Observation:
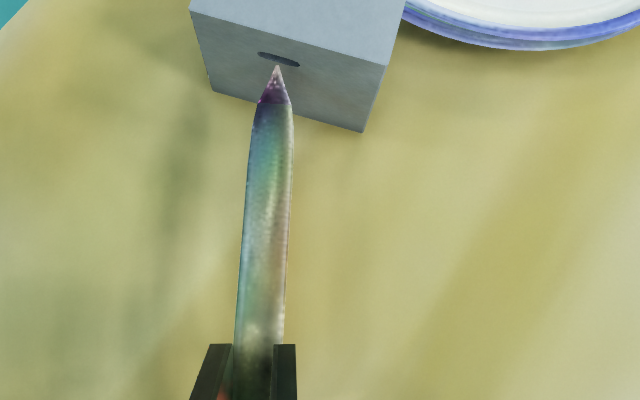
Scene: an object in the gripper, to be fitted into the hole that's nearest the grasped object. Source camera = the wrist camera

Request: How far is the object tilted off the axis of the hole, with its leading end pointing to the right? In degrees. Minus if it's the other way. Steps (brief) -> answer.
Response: Leading end at [277, 64]
50 mm back along its center line: [267, 203]
If it were straight, that would be at [233, 196]
The difference has a component of 34.3 px to the right
At about 3.08 px/mm, that's 34.3 / 3.08 = 11.1 mm
Its tail end leans asin(11.1 / 50) = 13° that way, so its leading end points to the left
=> -13
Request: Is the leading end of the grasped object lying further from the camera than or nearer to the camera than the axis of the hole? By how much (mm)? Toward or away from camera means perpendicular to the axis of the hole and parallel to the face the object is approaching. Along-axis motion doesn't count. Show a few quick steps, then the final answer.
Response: Leading end at [277, 64], hole at [278, 59]
Gap along the axis ≈ 1.7 mm
Pushed straight in, it lands at [278, 60]
Its miss has a component of 1.3 px further from the camera
Scale that way ≈ 1.37 px/mm
Offset = 1.3 / 1.37 = 0.9 mm
=> Further, 0.9 mm
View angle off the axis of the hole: 62°
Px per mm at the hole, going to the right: 2.9
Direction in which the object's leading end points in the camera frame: [0.05, -0.97, 0.24]
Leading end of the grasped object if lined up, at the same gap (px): [277, 63]
